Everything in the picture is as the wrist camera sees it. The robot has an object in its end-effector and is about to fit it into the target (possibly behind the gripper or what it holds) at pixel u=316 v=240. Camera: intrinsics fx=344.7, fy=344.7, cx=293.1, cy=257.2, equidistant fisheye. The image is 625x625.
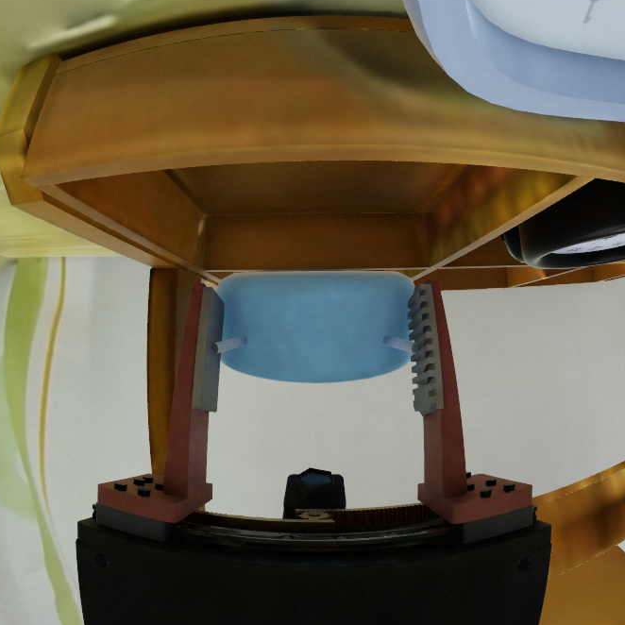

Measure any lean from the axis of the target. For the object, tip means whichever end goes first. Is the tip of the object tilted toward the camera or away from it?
toward
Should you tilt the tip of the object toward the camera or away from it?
away
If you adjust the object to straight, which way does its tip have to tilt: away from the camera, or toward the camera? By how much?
Away from the camera, 8 degrees
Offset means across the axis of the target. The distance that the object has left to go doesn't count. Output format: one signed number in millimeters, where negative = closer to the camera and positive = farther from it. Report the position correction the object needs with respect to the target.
-33.2
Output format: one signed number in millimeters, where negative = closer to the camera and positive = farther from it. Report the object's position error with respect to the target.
33.2
